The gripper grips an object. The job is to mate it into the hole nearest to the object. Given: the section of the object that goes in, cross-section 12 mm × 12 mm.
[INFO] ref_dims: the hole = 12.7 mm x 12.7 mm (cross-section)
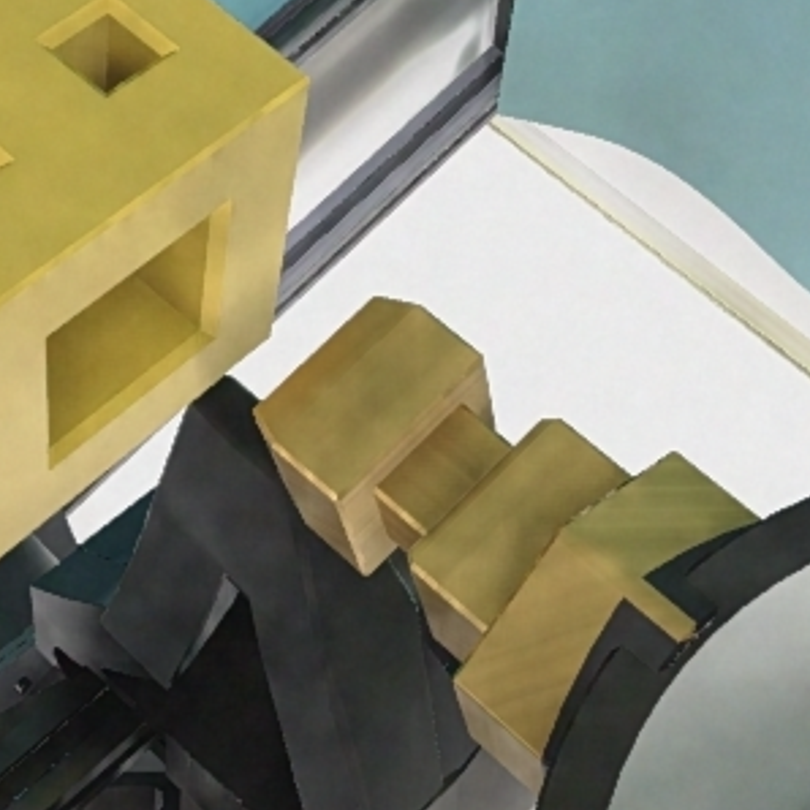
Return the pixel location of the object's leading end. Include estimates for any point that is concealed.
(326, 387)
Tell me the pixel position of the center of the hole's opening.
(138, 337)
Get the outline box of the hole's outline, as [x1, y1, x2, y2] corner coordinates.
[52, 208, 224, 461]
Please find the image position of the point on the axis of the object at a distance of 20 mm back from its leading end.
(572, 596)
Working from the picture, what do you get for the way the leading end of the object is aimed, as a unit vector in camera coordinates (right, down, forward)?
[-0.73, -0.60, 0.33]
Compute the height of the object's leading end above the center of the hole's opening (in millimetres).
9 mm
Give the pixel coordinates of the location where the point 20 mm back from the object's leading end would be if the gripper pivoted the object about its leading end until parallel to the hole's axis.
(580, 600)
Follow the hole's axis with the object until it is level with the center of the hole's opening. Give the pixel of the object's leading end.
(217, 296)
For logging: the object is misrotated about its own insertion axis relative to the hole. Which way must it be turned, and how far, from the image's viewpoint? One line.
clockwise 15 degrees
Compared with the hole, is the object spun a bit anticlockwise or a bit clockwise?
anticlockwise
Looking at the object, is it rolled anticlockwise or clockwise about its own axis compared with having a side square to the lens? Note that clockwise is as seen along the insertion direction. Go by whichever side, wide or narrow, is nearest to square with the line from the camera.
Clockwise
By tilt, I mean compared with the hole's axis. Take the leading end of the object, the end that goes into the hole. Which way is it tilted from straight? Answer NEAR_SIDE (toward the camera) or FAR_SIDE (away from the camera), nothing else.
FAR_SIDE
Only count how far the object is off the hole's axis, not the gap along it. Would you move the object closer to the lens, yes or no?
Yes
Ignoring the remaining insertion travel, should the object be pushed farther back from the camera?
No.
